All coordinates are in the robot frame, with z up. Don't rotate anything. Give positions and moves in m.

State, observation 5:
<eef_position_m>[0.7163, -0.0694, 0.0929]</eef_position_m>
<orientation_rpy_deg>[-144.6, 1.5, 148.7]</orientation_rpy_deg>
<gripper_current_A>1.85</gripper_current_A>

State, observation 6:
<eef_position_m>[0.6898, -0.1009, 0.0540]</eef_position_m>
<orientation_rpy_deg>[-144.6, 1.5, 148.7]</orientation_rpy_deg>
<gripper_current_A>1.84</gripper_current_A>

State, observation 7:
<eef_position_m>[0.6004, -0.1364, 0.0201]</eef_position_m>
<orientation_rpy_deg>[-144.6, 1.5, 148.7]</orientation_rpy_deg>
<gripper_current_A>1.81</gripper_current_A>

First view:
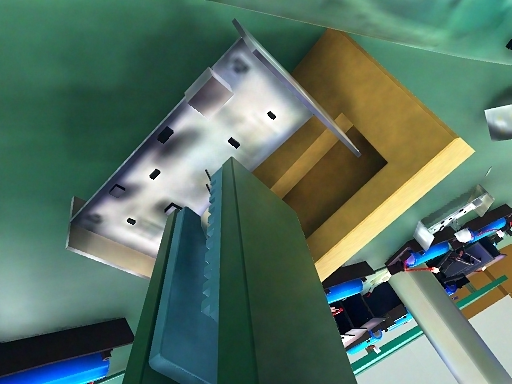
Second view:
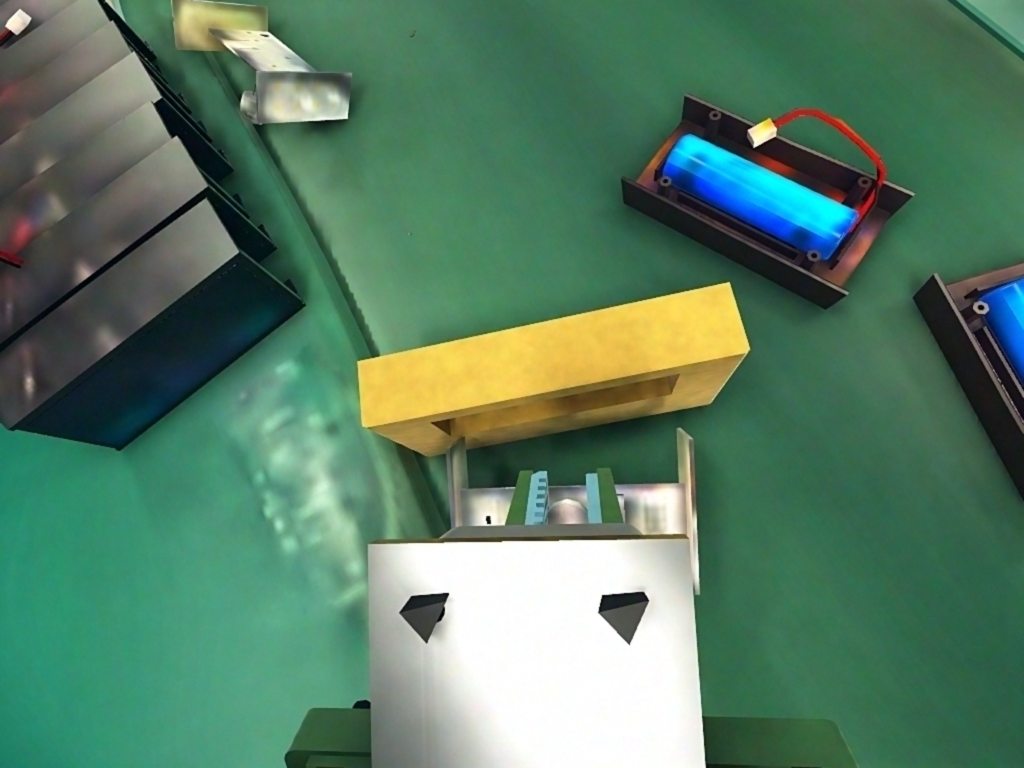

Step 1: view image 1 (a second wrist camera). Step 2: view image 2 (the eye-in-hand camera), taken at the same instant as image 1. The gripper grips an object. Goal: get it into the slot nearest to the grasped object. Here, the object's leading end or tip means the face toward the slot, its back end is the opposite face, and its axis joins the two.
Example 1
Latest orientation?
[-144.6, 1.5, 148.7]
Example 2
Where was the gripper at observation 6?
[0.6898, -0.1009, 0.0540]
